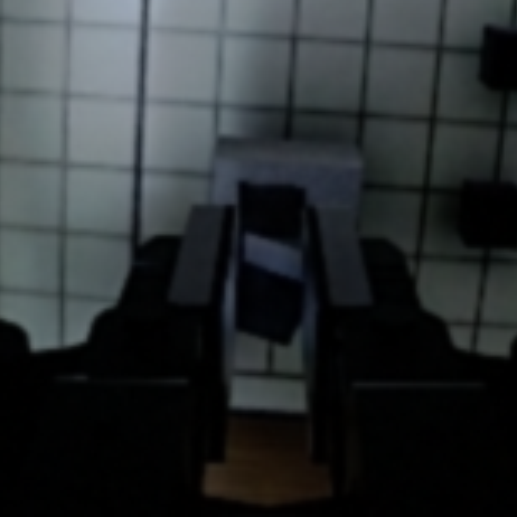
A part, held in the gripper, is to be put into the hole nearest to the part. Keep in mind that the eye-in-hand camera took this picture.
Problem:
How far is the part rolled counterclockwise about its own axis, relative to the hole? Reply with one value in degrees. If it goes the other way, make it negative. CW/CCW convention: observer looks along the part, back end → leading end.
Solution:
-17

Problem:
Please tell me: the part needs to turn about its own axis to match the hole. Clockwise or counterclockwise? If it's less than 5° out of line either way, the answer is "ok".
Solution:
Counterclockwise

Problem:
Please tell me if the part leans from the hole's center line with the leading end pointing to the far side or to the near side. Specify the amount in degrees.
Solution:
Near side, 5°

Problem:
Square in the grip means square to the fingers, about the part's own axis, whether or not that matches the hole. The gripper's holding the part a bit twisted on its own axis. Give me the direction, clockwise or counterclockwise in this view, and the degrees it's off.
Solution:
Clockwise, 20°

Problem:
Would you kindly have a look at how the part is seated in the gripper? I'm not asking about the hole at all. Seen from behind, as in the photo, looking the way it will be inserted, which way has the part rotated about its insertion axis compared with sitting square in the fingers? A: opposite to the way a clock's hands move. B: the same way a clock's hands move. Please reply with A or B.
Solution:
B

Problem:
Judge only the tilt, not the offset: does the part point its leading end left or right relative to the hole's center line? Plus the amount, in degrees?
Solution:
Left, 1°

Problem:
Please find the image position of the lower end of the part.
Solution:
(266, 274)

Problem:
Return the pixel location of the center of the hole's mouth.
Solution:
(270, 216)

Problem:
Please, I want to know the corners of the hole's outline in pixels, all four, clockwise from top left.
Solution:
(238, 182), (307, 187), (301, 250), (234, 245)

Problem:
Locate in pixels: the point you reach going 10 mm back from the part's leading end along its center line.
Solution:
(266, 303)

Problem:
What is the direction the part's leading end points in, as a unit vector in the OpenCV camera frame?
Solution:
[0.01, -0.28, 0.96]

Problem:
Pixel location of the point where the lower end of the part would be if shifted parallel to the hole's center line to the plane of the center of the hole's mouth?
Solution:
(269, 218)

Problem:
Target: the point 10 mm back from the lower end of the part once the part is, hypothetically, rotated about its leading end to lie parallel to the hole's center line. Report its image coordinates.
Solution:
(265, 298)

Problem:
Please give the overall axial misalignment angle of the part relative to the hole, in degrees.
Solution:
5°
